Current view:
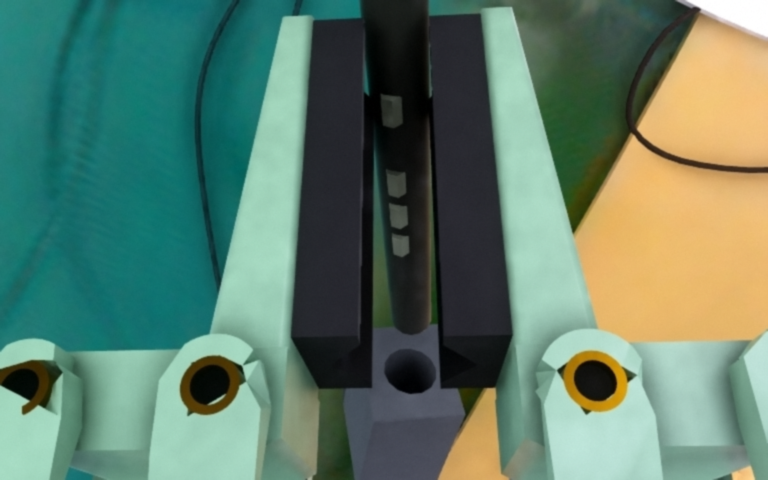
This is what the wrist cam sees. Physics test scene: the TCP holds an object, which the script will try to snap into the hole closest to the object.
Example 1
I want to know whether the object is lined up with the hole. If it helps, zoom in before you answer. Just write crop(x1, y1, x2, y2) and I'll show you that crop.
crop(230, 190, 500, 460)
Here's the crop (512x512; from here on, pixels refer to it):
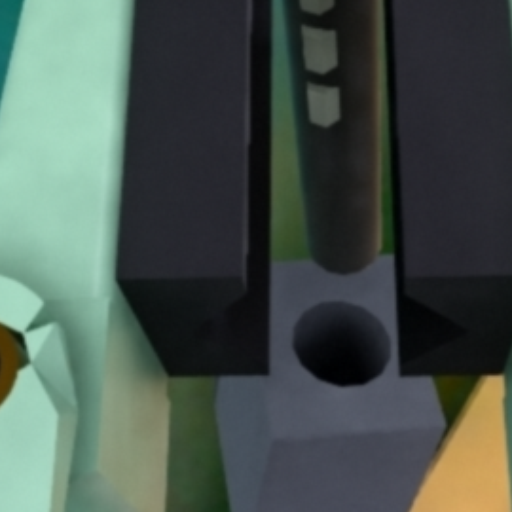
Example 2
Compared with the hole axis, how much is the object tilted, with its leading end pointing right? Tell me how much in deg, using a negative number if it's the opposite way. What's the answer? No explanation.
9
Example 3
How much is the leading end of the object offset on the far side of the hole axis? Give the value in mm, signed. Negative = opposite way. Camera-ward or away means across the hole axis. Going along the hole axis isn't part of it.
-0.9
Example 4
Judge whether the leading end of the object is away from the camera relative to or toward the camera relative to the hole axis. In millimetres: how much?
0.9 mm toward
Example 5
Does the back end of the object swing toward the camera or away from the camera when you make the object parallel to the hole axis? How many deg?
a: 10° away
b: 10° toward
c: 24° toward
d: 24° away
a
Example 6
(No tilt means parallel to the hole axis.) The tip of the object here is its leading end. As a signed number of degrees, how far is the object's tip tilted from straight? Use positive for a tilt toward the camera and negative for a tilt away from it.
-10°
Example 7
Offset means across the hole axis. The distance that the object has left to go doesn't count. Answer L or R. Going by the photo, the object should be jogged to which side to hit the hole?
R
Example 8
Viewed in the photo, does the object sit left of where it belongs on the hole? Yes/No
Yes
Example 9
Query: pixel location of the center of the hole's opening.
(341, 342)
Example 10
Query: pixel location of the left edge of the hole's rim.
(293, 328)
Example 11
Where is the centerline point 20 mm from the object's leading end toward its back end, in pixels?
(340, 164)
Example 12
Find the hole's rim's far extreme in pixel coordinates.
(352, 303)
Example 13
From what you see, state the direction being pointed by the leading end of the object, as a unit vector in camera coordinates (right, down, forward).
[0.06, 0.62, 0.79]
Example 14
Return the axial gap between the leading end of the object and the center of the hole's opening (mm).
23.3
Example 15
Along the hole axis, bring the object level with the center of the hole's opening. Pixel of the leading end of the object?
(319, 341)
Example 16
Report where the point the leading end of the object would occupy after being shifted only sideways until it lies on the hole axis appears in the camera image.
(368, 248)
